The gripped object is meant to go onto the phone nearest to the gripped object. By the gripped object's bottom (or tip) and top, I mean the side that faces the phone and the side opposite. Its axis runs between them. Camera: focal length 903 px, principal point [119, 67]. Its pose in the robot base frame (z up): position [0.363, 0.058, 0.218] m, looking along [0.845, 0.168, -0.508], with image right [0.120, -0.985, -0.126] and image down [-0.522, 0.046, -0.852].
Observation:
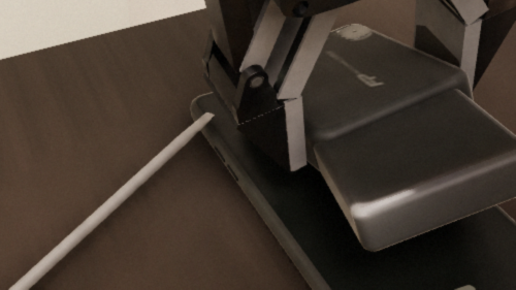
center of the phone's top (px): [349, 171]
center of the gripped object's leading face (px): [375, 134]
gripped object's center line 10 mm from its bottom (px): [369, 109]
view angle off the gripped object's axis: 63°
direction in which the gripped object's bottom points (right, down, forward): [0.33, 0.89, 0.32]
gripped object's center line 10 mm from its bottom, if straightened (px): [376, 110]
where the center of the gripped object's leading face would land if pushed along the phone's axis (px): [375, 177]
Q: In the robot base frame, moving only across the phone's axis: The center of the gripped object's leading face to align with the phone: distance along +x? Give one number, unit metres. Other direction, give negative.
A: 0.004
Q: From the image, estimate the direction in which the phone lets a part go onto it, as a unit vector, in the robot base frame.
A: [0.00, 0.00, -1.00]
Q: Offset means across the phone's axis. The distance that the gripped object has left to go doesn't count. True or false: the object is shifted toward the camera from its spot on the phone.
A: True
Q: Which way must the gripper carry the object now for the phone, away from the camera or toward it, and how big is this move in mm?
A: Away from the camera, 3 mm.
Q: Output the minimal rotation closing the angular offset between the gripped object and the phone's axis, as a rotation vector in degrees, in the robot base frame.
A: [13, -9, 0]
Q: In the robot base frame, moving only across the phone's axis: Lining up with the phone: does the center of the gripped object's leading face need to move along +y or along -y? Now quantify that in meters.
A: 0.009 m +y
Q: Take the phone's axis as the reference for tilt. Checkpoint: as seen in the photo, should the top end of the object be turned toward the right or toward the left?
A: right
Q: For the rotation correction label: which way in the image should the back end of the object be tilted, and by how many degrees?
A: Right, 14°
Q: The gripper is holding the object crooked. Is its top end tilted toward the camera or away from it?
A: away
